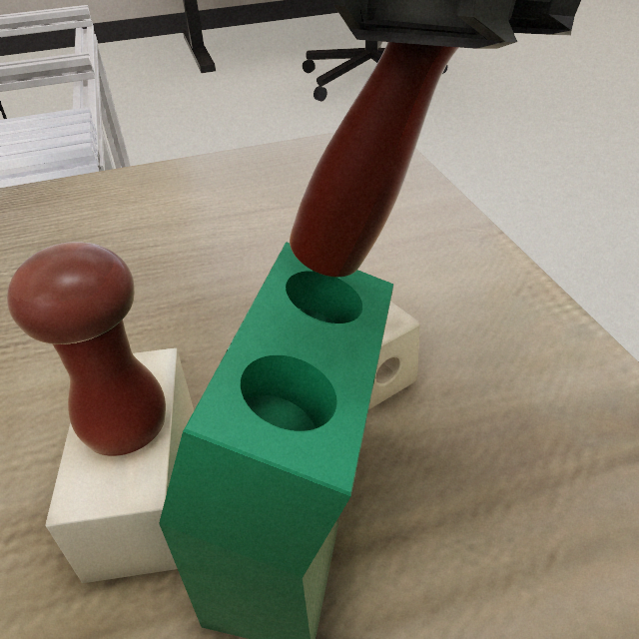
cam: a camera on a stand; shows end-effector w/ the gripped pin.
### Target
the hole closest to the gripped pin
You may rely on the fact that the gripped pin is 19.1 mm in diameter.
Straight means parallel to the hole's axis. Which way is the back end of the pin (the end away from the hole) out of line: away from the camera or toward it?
Toward it
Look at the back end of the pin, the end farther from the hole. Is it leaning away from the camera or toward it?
Toward it
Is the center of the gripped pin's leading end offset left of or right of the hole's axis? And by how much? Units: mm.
left, 4 mm
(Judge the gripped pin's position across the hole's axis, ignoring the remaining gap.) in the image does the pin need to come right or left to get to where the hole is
right
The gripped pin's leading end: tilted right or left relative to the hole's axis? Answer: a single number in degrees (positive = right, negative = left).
-4
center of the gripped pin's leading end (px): (324, 251)
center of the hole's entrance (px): (324, 296)
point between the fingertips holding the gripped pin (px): (453, 46)
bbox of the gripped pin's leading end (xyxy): [288, 226, 359, 279]
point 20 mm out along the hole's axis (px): (351, 229)
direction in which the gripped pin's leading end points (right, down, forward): [-0.33, 0.65, 0.68]
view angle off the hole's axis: 55 degrees
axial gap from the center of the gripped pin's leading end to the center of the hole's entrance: 12 mm
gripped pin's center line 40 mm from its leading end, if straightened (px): (387, 86)
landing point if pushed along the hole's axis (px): (310, 289)
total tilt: 7 degrees
